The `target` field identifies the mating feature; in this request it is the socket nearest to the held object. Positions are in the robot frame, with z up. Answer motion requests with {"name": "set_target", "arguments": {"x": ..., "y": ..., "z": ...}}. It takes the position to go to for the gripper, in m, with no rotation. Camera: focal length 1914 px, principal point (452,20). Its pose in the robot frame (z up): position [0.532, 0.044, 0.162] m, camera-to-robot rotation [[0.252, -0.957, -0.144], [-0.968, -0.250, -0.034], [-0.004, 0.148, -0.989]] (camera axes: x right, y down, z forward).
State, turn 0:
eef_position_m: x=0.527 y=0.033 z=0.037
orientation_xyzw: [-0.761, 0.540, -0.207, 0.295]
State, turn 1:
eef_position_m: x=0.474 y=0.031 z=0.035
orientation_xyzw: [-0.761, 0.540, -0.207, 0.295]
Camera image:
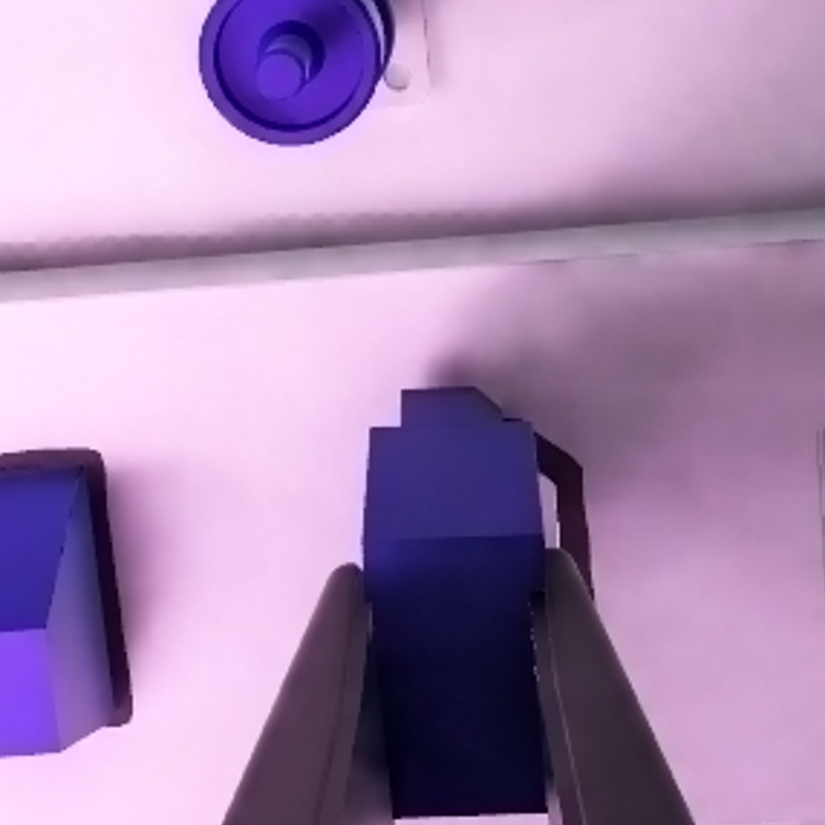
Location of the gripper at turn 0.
x=0.527 y=0.033 z=0.037
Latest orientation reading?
[-0.761, 0.540, -0.207, 0.295]
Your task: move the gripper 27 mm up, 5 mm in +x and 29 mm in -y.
{"name": "set_target", "arguments": {"x": 0.479, "y": 0.002, "z": 0.062}}
